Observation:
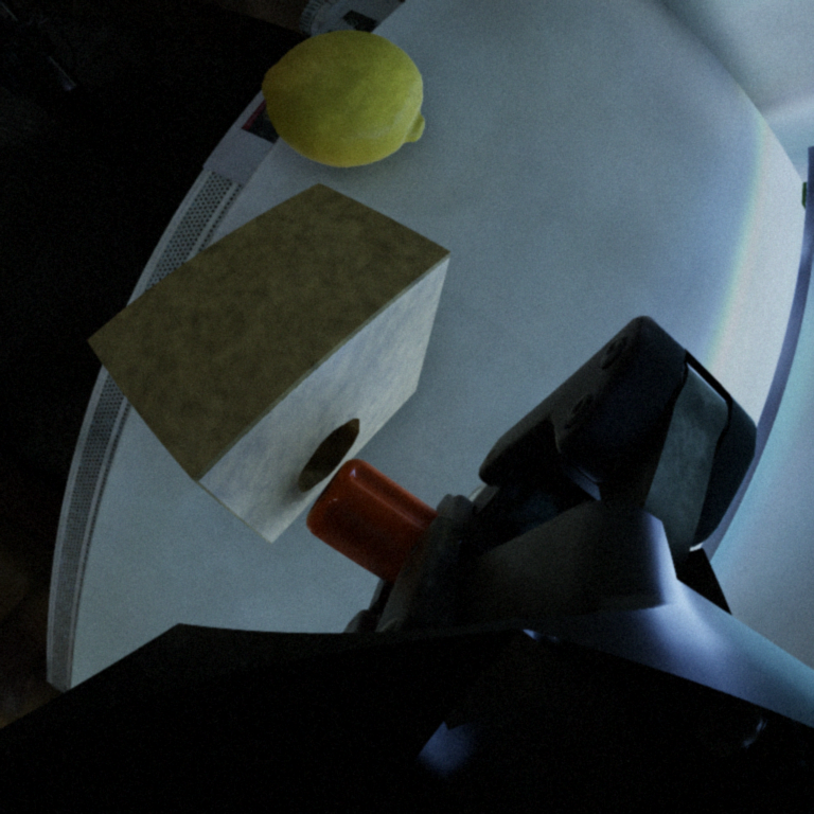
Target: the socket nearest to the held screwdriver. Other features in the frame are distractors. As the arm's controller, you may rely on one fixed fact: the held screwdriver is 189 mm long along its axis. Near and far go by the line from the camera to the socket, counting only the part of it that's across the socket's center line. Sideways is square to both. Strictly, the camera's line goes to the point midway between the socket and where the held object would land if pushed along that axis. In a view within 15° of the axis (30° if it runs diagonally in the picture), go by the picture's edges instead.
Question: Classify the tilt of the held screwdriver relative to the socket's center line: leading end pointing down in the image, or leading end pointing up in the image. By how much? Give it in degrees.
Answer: 5° down

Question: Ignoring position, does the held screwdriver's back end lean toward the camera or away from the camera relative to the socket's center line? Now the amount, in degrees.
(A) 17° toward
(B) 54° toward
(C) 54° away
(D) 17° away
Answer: D

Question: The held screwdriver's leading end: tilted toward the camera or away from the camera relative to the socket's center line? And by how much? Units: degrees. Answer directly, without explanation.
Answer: 17° toward
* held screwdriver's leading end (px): (325, 489)
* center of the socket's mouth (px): (330, 456)
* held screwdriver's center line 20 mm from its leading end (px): (376, 524)
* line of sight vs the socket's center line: 73°
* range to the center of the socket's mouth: 13.2 cm
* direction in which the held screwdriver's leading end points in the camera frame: [-0.80, -0.59, -0.10]
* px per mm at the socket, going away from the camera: 0.9
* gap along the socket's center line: 6 mm
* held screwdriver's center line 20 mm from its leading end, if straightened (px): (374, 529)
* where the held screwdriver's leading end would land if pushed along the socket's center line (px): (312, 477)
